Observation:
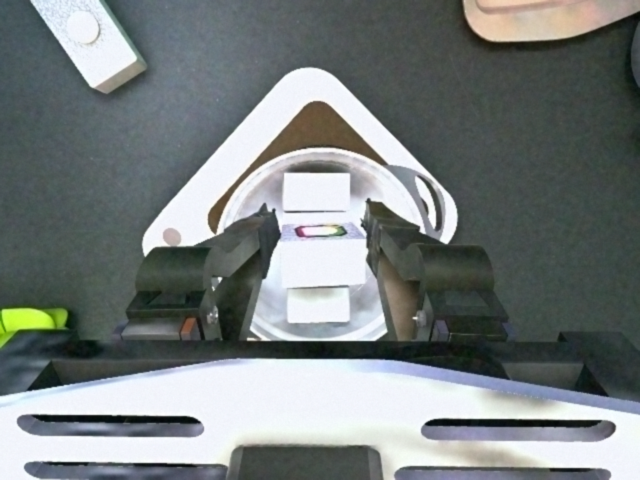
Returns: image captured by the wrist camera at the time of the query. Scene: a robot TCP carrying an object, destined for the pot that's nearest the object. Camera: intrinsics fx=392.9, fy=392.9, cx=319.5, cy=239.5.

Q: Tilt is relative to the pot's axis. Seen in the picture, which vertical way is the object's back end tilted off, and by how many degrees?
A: Down, 5°
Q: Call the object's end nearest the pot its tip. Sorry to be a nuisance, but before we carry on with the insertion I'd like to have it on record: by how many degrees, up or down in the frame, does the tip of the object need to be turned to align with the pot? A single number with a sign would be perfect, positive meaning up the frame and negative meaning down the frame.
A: -5°
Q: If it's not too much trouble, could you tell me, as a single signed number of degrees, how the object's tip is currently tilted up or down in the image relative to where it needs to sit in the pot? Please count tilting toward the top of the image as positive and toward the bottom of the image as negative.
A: +5°
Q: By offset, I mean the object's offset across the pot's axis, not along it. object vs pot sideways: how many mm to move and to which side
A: 2.8 mm, right
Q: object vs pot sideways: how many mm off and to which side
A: 2.8 mm, left
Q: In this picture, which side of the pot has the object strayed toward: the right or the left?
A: It has strayed toward the left.
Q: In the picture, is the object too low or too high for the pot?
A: It's too high in the picture.
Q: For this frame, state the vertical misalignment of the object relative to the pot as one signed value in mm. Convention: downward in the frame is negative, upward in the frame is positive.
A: +8.1 mm
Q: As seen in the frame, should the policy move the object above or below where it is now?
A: Below
